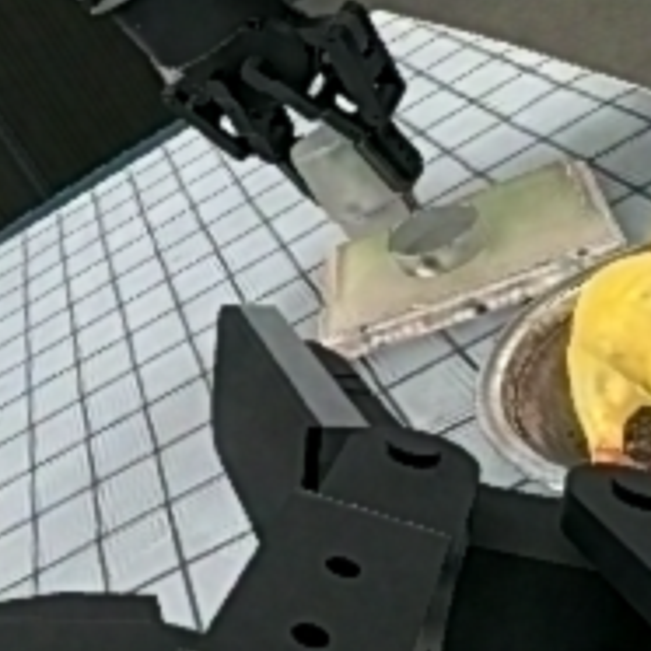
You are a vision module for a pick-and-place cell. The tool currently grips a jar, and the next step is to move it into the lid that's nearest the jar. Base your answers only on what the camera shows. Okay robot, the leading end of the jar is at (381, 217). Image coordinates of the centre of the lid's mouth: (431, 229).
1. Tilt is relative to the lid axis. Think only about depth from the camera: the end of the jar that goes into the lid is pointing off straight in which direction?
Toward the camera
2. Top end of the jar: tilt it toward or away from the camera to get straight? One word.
toward
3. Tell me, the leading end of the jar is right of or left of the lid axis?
Left
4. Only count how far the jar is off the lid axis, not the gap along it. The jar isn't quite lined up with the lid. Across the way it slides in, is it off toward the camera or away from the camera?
away
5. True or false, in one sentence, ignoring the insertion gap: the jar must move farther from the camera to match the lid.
False, it must not move farther from the camera.
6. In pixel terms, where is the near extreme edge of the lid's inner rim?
(442, 246)
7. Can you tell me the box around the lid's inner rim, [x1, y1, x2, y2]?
[390, 204, 473, 255]
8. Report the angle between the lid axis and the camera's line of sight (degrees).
63°
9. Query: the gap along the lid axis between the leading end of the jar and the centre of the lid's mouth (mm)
7 mm
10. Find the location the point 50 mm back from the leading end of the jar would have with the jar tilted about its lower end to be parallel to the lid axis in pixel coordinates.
(334, 141)
